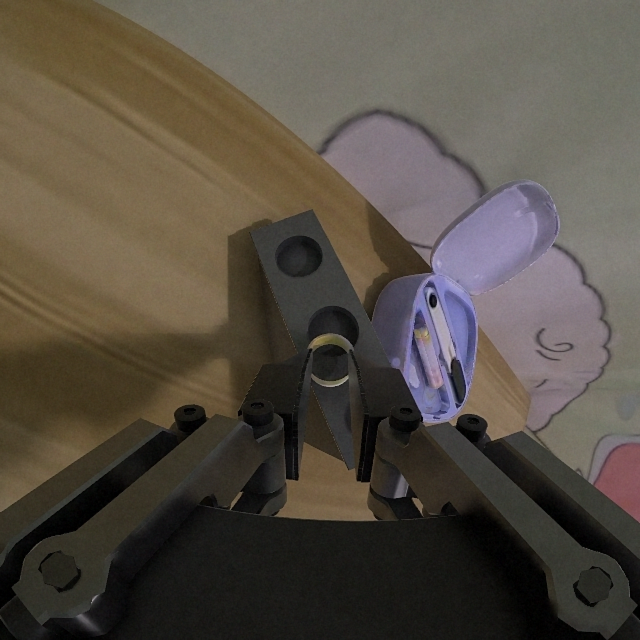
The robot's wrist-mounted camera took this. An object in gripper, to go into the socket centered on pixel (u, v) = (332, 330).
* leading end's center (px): (330, 364)
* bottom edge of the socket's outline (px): (333, 356)
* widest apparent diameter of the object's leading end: 46 px
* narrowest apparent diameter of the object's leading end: 44 px
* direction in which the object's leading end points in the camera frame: [0.01, 0.39, 0.92]
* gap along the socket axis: 5.0 mm
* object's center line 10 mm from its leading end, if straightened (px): (330, 360)
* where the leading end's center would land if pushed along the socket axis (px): (329, 365)

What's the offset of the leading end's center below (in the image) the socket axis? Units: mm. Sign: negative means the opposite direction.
16.1

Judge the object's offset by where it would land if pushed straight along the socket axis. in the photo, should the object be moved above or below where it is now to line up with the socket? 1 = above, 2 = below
1

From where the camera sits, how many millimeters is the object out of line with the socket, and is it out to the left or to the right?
1.6 mm, to the left

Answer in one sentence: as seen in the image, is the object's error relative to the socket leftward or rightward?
Its error is leftward.

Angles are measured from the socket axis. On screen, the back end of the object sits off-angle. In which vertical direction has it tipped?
Up

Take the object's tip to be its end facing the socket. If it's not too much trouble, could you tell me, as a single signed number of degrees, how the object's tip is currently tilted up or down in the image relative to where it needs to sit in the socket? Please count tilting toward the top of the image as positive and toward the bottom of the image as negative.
-5.8°
